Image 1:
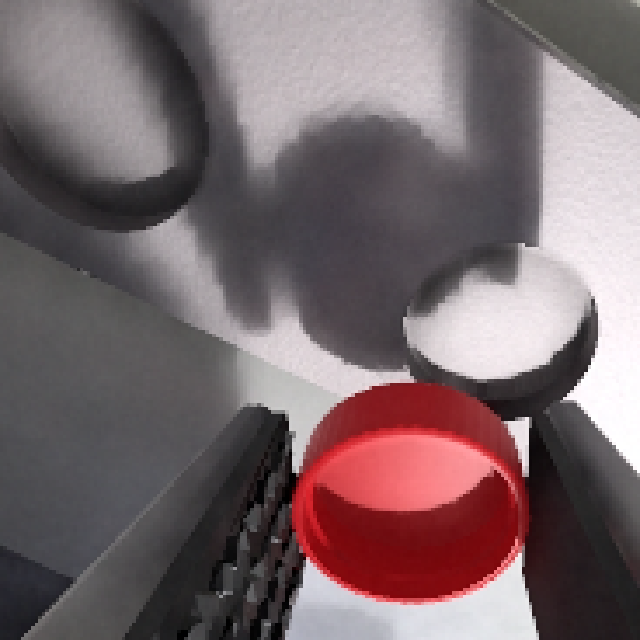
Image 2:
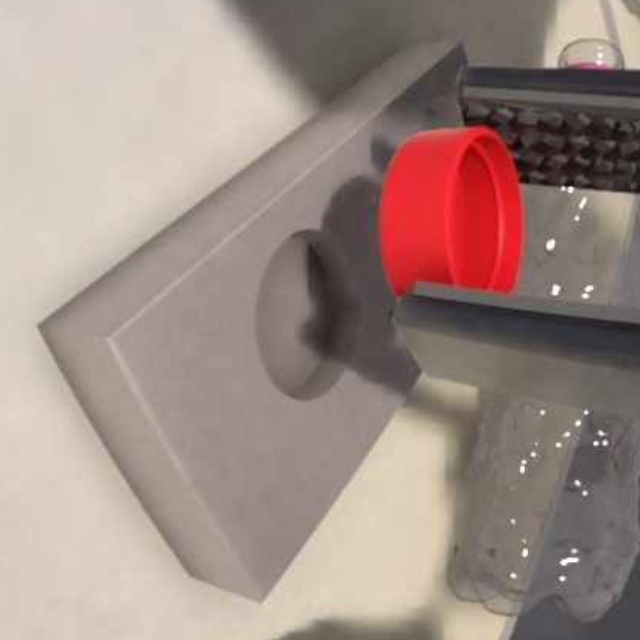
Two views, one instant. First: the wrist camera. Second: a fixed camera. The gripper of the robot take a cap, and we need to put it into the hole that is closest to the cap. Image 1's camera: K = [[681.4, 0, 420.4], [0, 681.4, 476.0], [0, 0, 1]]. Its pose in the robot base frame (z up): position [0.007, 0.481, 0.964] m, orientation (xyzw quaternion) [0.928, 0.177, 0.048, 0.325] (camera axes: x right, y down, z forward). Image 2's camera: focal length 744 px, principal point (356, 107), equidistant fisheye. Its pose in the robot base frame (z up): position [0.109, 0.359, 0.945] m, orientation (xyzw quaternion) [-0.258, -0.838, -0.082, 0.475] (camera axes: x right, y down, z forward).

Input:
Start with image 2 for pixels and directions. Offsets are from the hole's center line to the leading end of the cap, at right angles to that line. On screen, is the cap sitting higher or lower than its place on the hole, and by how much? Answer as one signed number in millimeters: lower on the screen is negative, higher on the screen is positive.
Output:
+15.6 mm
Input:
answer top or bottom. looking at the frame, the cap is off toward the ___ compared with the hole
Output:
top
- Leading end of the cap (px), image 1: (412, 471)
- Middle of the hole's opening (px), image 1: (499, 340)
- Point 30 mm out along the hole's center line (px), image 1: (515, 452)
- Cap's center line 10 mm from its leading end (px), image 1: (410, 518)
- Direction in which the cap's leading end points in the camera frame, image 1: [0.01, -0.62, 0.79]
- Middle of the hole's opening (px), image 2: (312, 315)
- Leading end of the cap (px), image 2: (424, 225)
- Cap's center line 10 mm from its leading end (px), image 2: (481, 224)
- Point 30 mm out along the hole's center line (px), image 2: (466, 322)
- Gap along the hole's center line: 23.3 mm
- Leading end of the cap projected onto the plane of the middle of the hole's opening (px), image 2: (308, 228)
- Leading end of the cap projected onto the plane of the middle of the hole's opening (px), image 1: (417, 385)
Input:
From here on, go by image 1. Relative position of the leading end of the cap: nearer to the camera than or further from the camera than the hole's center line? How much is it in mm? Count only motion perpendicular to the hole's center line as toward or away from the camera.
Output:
7.6 mm further
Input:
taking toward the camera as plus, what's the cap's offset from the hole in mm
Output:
-7.6 mm
